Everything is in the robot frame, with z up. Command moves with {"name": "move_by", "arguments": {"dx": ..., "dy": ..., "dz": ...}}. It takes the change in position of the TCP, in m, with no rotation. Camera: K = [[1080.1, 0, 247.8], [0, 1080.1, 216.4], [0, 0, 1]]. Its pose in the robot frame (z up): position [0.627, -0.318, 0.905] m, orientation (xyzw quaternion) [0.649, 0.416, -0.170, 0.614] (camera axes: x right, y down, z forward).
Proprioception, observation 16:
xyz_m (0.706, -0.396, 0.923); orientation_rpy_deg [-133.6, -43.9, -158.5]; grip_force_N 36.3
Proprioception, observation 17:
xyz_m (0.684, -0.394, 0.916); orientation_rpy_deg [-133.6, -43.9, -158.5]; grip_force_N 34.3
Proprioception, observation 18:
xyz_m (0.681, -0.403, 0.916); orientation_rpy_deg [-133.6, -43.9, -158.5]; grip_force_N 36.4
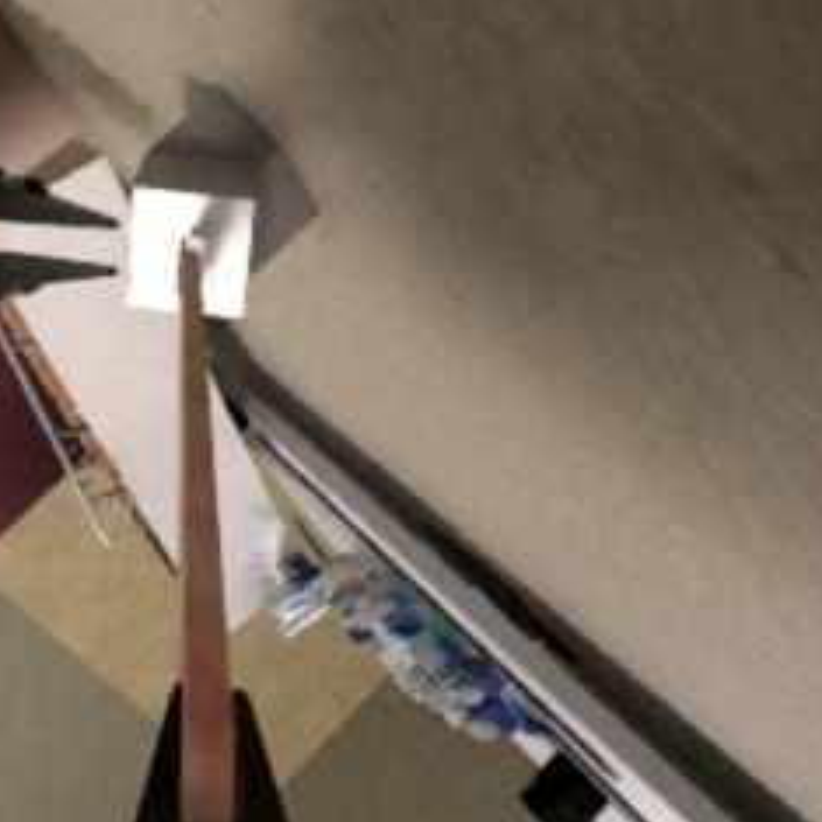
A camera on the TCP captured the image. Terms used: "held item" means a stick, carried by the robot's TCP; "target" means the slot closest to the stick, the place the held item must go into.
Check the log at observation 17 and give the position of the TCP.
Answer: (0.684, -0.394, 0.916)
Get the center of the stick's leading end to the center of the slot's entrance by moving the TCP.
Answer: {"name": "move_by", "arguments": {"dx": 0.000, "dy": -0.002, "dz": -0.002}}
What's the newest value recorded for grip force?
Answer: 36.4 N
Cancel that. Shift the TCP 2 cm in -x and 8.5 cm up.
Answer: {"name": "move_by", "arguments": {"dx": -0.020, "dy": 0.000, "dz": 0.085}}
